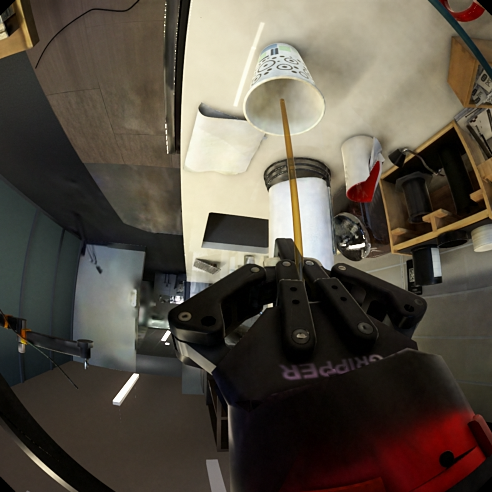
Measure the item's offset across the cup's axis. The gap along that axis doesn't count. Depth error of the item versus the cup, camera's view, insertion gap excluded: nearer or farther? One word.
nearer

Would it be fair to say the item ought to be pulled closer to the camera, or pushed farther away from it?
pushed

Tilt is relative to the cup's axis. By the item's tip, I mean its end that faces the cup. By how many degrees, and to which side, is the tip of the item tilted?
2° to the left

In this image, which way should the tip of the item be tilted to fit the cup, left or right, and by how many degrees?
Right, 2 degrees

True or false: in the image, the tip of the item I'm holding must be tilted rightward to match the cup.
True

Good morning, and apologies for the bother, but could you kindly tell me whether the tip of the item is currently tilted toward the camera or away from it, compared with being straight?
Away

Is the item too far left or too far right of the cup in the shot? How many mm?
Left, 2 mm

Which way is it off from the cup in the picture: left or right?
Left
